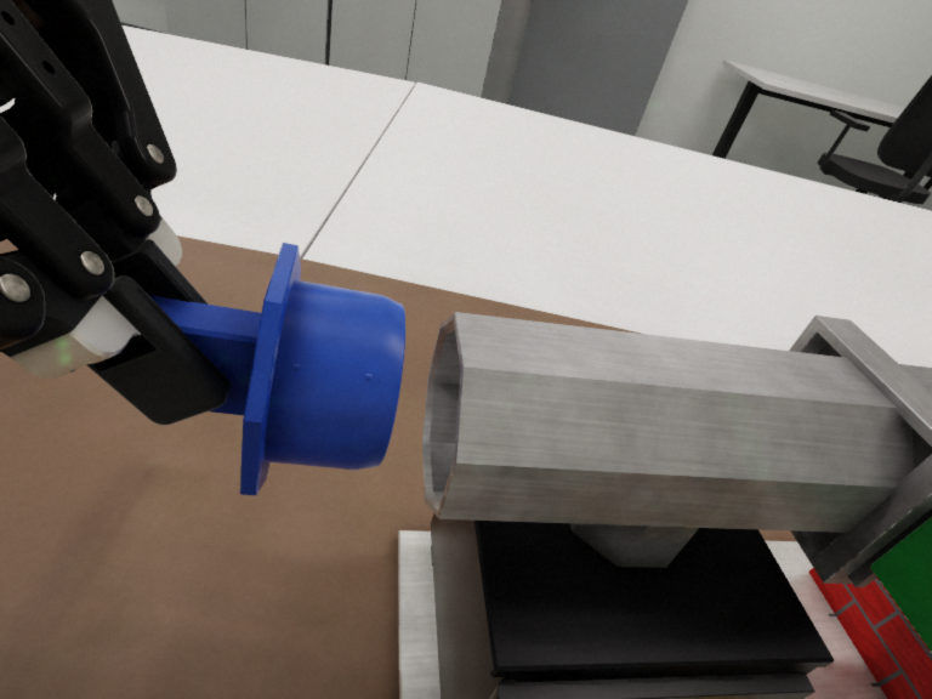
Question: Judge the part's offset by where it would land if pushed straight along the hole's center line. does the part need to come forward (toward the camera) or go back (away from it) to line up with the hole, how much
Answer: back, 8.8 mm
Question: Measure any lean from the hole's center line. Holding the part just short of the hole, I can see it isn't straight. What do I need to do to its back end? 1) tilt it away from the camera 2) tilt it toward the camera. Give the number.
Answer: 1
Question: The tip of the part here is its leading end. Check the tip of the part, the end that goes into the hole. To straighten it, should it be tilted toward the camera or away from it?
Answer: Toward the camera
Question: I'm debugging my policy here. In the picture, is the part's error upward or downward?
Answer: Upward
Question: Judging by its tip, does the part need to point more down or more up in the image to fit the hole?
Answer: up
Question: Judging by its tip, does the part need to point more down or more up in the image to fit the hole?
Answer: up
